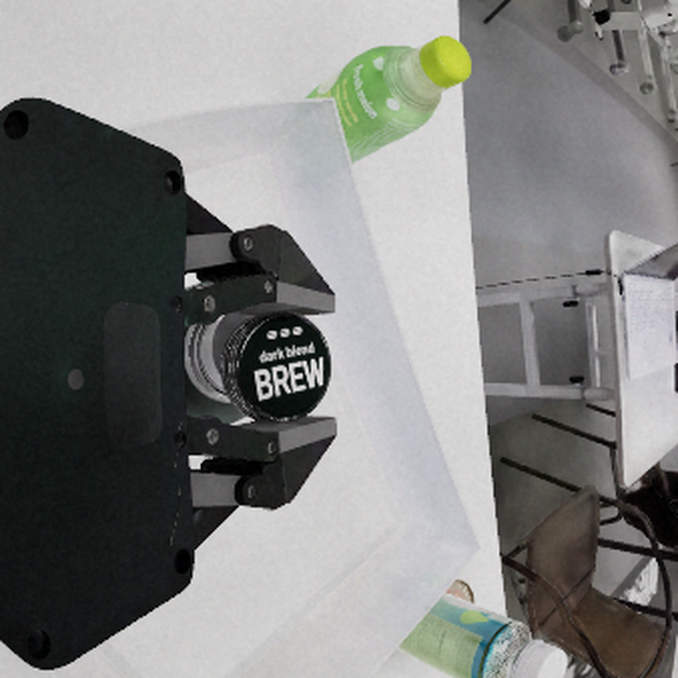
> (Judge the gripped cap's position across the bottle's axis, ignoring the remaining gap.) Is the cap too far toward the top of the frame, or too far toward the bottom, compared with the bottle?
Too far toward the bottom
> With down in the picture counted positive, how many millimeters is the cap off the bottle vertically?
8.1 mm
